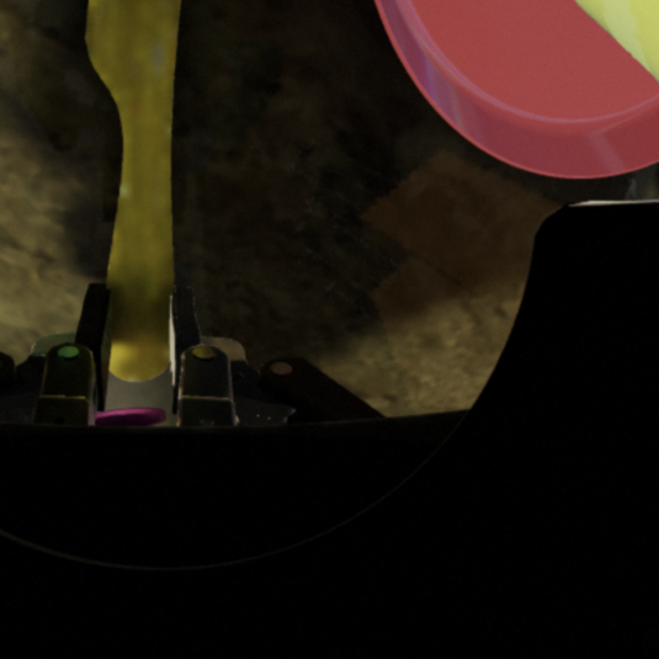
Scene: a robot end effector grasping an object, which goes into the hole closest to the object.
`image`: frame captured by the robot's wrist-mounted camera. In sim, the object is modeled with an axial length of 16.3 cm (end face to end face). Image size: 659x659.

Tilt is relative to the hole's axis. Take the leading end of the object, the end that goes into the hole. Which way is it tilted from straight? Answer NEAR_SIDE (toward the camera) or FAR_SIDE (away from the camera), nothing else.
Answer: NEAR_SIDE
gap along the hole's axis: 16 mm
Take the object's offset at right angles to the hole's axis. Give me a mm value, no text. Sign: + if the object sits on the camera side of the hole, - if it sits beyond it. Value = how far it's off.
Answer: -4
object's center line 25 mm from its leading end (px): [136, 324]
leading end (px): [138, 380]
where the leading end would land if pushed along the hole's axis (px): [143, 407]
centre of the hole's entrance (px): [121, 420]
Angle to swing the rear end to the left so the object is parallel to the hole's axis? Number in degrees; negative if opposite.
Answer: +6.7
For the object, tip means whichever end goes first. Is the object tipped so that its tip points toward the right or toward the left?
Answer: Its tip points toward the left.
